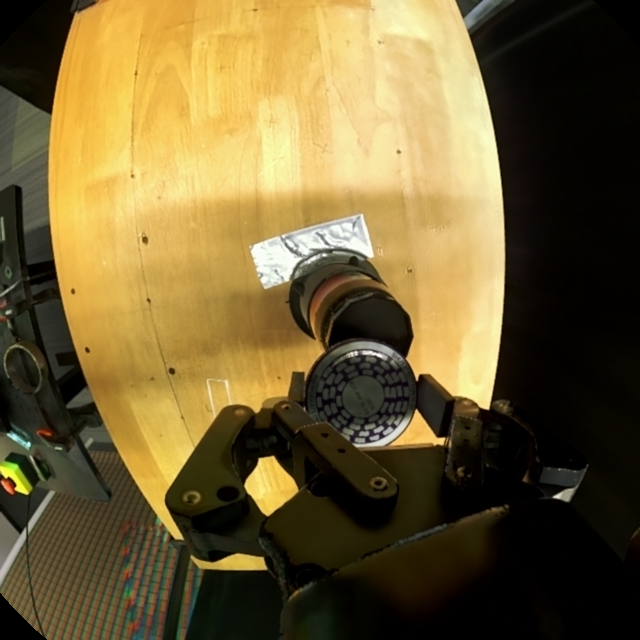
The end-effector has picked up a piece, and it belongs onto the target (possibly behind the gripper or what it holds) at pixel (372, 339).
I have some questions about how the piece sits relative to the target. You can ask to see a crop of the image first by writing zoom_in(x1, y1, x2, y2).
zoom_in(200, 220, 480, 500)
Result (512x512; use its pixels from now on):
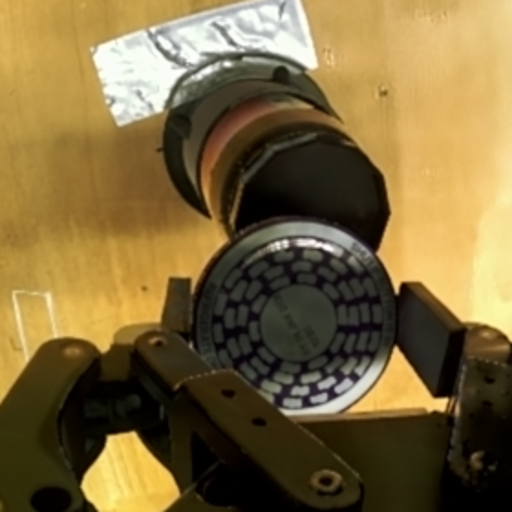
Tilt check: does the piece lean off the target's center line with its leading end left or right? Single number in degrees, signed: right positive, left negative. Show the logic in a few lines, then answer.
Leading end at (294, 320)
10 mm back along its center line: (300, 324)
If it were straight, that would be at (302, 337)
The difference has a component of 1.6 px left
At about 3.2 px/mm, that's 1.6 / 3.2 = 0.5 mm
Its rear end leans asin(0.5 / 10) = 3° that way, so its leading end points right
So: 3
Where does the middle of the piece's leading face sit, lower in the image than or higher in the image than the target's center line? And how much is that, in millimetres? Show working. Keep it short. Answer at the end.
Leading end at (294, 320), target at (315, 219)
Gap along the axis ≈ 32.4 mm
Pushed straight on, it lands at (273, 277)
Its miss has a component of 55.7 px down in the image
Scale that way ≈ 2.49 px/mm
Offset = 55.7 / 2.49 = 22.4 mm
So: Lower, 22.4 mm
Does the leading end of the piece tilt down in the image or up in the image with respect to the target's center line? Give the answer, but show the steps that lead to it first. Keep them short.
Leading end at (294, 320)
10 mm back along its center line: (300, 324)
If it were straight, that would be at (302, 337)
The difference has a component of 11.7 px up in the image
At about 2.78 px/mm, that's 11.7 / 2.78 = 4.2 mm
Its rear end leans asin(4.2 / 10) = 25° that way, so its leading end points down in the image
So: Down
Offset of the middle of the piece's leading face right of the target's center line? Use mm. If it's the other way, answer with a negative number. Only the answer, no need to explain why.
-15.0
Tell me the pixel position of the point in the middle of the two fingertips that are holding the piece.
(292, 298)
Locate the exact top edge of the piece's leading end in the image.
(290, 216)
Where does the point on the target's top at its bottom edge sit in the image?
(310, 292)
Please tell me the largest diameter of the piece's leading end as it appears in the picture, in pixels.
207 px
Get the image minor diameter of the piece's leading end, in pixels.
199 px
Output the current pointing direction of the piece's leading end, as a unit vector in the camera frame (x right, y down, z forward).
[-0.06, 0.15, 0.99]
